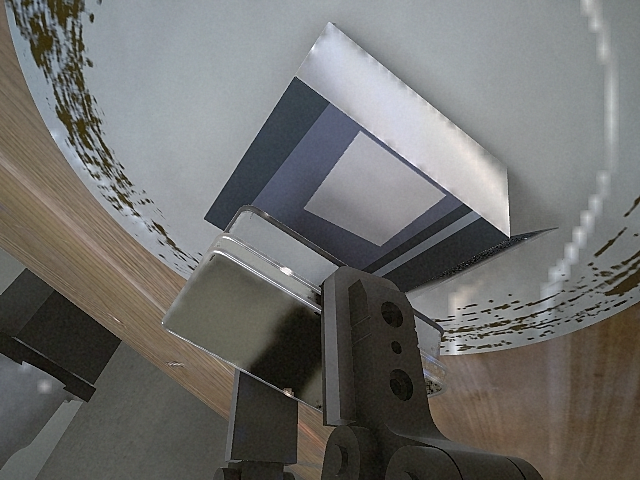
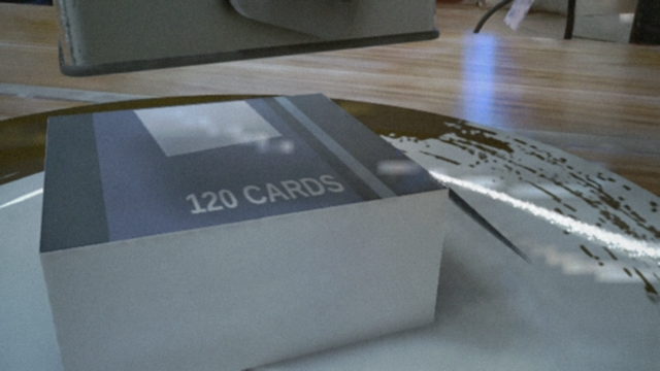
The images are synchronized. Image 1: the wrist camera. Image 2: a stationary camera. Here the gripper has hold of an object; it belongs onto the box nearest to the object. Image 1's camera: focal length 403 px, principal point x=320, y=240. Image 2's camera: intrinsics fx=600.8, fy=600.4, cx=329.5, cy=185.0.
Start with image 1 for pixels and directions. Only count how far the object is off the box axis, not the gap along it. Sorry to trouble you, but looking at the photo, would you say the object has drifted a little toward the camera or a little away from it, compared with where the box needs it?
away

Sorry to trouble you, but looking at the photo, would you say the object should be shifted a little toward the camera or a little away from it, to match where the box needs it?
toward

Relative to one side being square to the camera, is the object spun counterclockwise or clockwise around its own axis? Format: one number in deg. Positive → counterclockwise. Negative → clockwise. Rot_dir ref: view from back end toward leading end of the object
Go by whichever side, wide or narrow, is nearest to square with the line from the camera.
-20

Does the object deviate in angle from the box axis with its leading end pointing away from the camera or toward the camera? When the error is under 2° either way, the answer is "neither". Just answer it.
Away

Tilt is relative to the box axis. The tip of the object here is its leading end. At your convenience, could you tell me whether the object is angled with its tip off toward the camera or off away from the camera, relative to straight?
Away

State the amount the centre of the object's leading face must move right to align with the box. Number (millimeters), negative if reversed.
1

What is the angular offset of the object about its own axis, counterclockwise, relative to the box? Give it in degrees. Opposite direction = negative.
2

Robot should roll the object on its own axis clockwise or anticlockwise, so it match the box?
clockwise

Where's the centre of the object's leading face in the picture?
x=311, y=303

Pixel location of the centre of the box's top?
x=339, y=228

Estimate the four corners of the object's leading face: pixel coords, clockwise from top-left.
x=246, y=198, x=450, y=330, x=355, y=375, x=190, y=280

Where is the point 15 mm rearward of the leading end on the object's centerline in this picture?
x=298, y=342

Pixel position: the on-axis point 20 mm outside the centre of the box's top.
x=324, y=272

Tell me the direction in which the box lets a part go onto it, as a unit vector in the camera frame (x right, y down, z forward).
[0.26, -0.73, 0.63]

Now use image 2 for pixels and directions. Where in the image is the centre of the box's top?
x=226, y=147

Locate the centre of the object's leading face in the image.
x=240, y=41

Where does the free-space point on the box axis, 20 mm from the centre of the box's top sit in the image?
x=222, y=67

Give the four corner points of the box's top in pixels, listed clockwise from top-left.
x=46, y=115, x=324, y=92, x=456, y=187, x=35, y=253

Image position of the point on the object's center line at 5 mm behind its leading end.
x=238, y=18

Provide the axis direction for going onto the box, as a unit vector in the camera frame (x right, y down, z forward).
[-0.03, 0.91, 0.42]

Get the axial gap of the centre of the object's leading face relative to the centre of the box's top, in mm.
27

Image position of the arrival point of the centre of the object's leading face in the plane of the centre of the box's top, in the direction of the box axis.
x=244, y=158

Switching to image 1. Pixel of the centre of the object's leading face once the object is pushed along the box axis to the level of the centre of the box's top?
x=331, y=242

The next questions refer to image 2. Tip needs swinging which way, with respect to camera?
Away from the camera.
